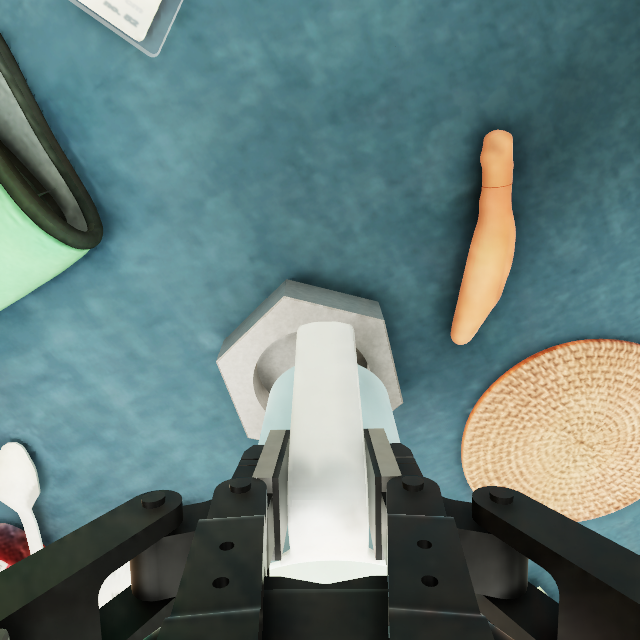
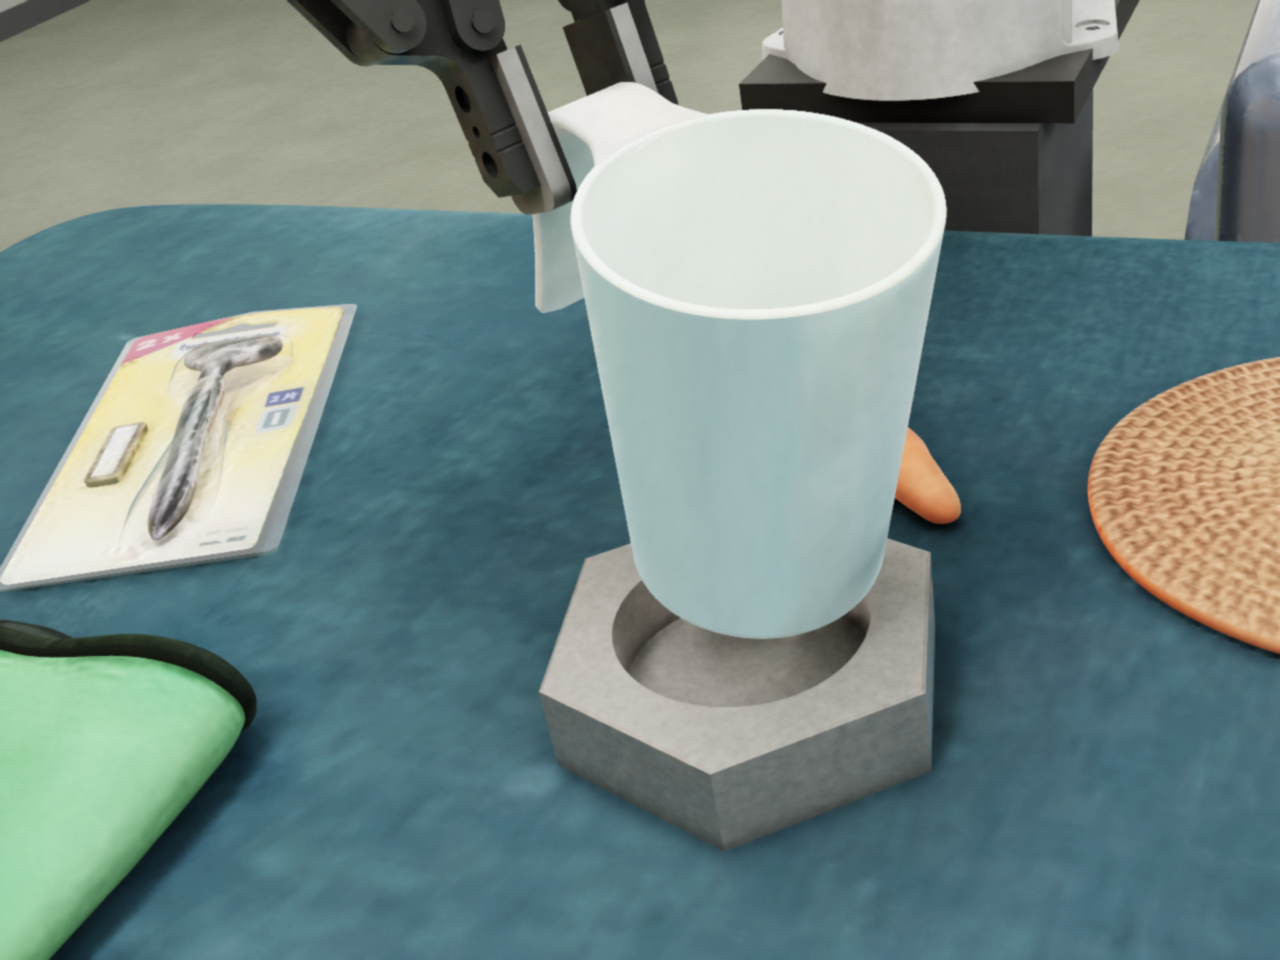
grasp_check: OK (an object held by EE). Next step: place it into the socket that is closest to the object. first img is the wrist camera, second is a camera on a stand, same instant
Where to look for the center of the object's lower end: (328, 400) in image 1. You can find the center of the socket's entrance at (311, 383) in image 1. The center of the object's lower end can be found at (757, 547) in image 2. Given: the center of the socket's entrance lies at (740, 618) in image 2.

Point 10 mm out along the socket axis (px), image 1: (311, 392)
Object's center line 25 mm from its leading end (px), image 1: (328, 437)
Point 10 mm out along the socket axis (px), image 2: (735, 588)
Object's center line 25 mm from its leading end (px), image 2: (757, 477)
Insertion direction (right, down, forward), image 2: [0.16, 0.83, 0.54]
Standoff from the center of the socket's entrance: 18.1 mm
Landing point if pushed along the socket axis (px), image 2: (765, 602)
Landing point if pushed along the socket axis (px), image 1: (327, 382)

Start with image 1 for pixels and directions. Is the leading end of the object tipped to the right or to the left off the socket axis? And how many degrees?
1° right

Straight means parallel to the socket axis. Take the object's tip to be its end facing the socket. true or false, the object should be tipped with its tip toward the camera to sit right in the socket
false

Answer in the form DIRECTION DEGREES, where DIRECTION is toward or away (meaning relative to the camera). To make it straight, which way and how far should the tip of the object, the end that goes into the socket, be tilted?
away 12

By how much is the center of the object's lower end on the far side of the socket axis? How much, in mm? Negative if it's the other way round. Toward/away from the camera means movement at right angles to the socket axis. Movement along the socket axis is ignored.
-0.1
